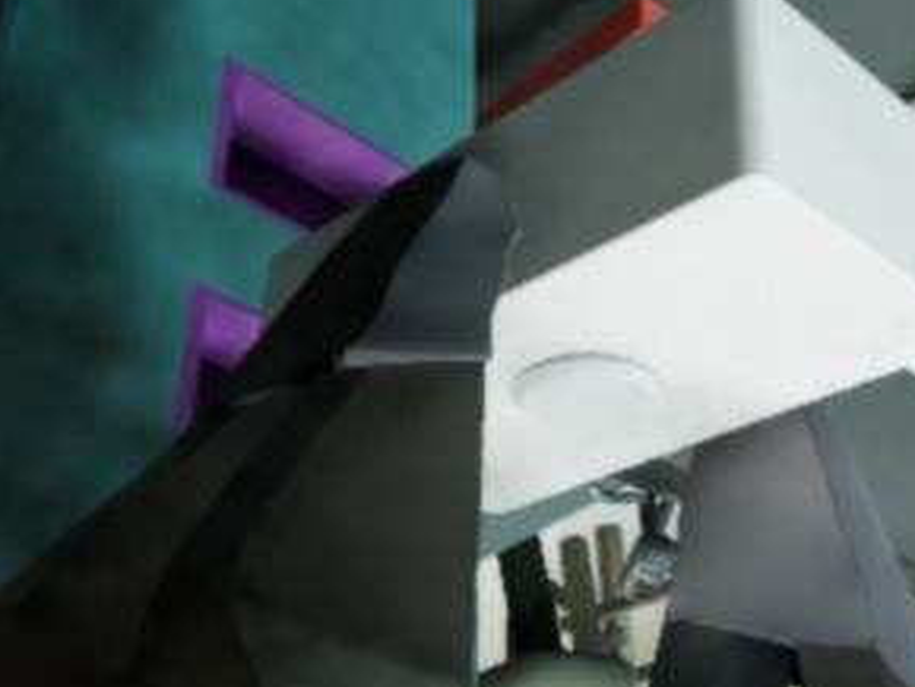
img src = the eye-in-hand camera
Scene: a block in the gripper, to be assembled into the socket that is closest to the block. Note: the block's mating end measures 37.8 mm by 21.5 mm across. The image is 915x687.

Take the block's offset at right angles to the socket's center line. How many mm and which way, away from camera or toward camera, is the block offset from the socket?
8 mm toward the camera.
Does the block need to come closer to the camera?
No.
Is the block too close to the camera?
Yes.
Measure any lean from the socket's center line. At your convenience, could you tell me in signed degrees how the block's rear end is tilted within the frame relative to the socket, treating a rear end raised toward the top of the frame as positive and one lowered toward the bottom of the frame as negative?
-3.3°
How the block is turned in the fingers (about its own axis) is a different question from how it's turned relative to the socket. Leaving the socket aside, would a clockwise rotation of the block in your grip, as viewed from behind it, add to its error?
No
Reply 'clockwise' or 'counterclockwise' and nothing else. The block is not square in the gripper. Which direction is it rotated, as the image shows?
counterclockwise
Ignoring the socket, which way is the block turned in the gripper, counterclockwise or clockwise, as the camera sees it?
It's turned counterclockwise in the gripper.
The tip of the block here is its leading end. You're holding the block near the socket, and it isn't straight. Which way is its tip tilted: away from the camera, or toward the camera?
away
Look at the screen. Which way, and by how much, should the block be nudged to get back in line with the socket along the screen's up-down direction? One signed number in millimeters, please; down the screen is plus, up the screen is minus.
-1 mm
